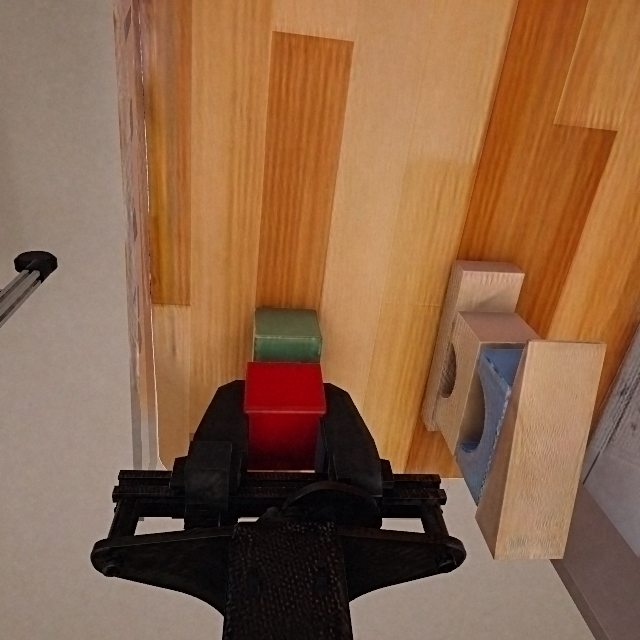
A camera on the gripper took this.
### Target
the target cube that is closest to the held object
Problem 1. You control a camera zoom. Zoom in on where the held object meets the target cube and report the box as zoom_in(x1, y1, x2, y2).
zoom_in(160, 250, 360, 450)
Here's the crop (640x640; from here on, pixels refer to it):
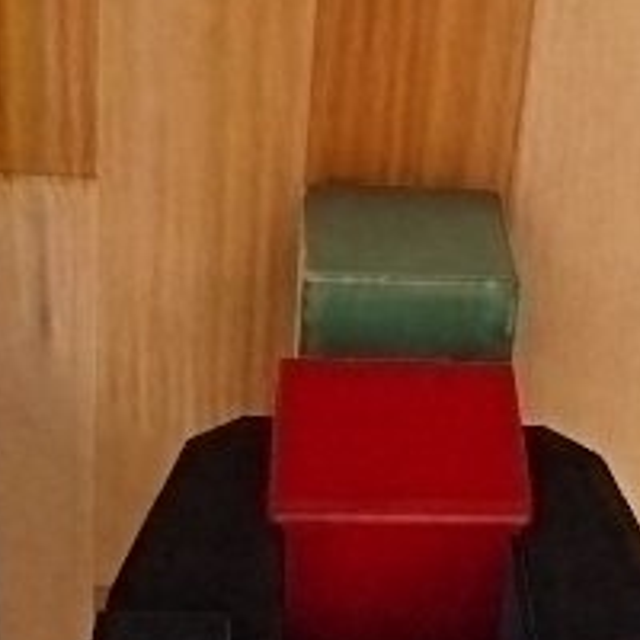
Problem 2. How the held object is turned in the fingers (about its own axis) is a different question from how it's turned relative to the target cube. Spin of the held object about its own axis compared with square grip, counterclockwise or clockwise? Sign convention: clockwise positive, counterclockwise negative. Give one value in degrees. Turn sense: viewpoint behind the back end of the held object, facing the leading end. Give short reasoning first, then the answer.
Across its leading end, its midline runs from [276, 450] to [502, 454]
Square in the fingers, that would run from [276, 450] to [502, 455]
So it's rolled about 0°
=> 0
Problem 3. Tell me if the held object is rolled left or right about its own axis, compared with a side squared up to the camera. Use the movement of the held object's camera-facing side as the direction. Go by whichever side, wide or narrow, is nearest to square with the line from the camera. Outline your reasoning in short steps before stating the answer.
Across its leading end, its midline runs from [276, 450] to [502, 454]
Square to the camera, that would run from [276, 457] to [503, 448]
So it's rolled about 4° right
=> right
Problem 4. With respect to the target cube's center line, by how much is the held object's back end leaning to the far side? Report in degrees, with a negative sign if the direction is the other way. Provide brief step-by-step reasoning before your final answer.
If it were straight, the held object would be seen about 35° from end-on
It's seen about 38° from end-on
Its back end leans 38 - 35 = 3° to the far side, so its leading end points to the near side
=> 3
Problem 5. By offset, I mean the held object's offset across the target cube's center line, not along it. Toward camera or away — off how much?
2.4 mm toward the camera.
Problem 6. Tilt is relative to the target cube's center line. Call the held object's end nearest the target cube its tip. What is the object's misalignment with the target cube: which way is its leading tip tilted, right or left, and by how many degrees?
Right, 2 degrees
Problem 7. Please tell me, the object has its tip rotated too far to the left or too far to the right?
Too far to the right.
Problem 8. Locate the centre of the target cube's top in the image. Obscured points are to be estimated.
[405, 373]
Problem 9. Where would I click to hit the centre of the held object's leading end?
[390, 452]
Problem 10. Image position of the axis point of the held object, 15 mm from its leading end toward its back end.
[392, 532]
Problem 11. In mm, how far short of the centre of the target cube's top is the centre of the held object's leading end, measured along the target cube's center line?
22.0 mm
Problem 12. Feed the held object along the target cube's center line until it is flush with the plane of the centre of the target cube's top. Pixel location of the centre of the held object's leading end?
[383, 360]
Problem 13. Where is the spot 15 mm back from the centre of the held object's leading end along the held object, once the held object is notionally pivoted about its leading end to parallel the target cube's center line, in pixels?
[395, 526]
